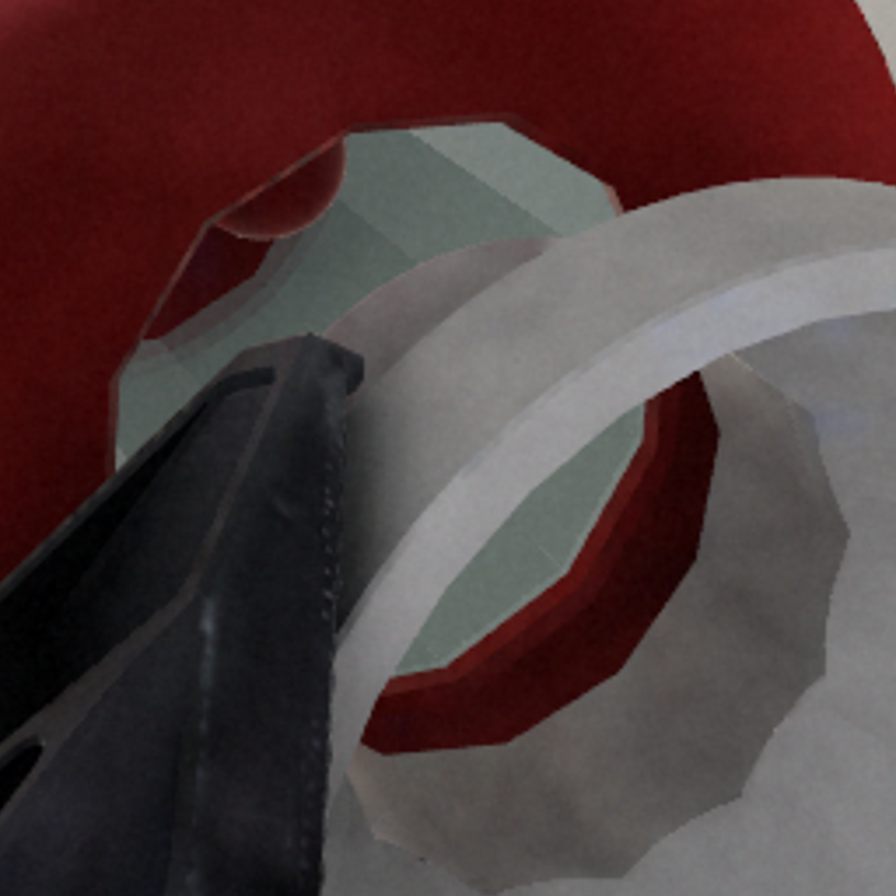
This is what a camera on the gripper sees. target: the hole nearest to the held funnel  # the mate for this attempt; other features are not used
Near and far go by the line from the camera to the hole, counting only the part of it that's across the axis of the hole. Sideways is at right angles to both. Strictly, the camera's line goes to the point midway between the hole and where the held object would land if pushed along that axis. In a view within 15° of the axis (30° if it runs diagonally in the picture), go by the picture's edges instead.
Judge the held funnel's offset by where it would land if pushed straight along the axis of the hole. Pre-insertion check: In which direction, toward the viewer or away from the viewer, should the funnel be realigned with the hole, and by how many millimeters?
Toward the viewer, 3.7 mm

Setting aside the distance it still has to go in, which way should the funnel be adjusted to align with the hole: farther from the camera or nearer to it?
Nearer
